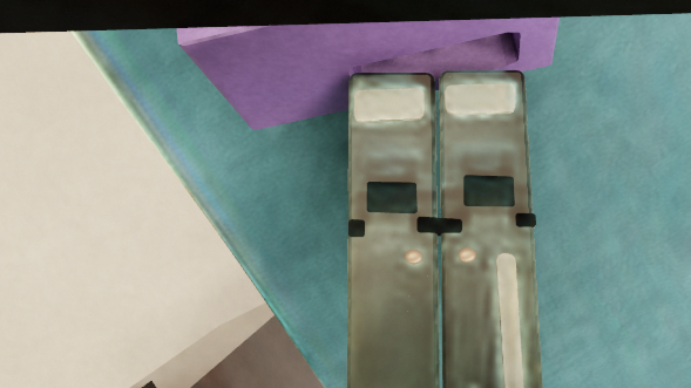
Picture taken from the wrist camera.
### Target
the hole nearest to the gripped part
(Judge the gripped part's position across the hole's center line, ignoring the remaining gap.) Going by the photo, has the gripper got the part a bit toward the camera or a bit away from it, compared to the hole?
A bit toward the camera, 2.5 mm.

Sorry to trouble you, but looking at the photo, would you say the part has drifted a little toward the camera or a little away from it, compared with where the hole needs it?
toward

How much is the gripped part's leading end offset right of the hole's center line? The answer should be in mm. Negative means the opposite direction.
-0.6

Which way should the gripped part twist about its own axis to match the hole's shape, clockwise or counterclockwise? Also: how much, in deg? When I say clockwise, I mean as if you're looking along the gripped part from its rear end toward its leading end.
5° counterclockwise

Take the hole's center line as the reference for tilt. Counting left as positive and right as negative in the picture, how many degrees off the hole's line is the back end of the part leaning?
9°

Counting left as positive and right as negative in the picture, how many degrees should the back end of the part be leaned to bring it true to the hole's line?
-9°
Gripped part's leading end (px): (436, 82)
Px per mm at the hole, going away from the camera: 1.8
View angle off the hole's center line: 55°
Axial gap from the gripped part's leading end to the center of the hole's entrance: 8.0 mm
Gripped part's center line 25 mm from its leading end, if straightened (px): (449, 150)
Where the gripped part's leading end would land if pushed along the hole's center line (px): (432, 61)
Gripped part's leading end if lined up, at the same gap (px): (439, 86)
